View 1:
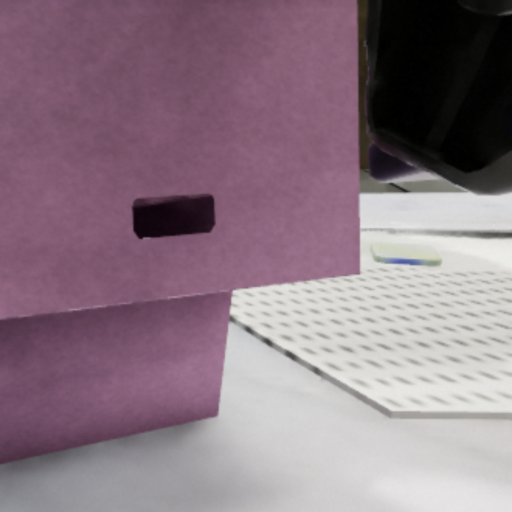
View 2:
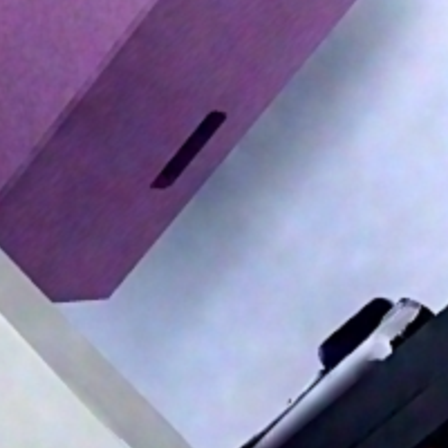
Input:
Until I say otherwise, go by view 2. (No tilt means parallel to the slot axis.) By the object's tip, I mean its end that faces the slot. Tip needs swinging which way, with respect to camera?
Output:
Toward the camera.

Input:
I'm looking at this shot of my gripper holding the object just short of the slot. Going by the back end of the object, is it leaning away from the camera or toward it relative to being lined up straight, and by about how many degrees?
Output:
Toward the camera, 5°

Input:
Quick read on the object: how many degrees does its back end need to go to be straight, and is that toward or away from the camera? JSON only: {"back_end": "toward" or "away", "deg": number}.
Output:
{"back_end": "away", "deg": 5}

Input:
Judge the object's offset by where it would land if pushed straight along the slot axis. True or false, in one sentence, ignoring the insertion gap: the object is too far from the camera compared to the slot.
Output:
False, it is not too far from the camera.

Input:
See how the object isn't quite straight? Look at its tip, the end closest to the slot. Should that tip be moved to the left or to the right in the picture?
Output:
Left
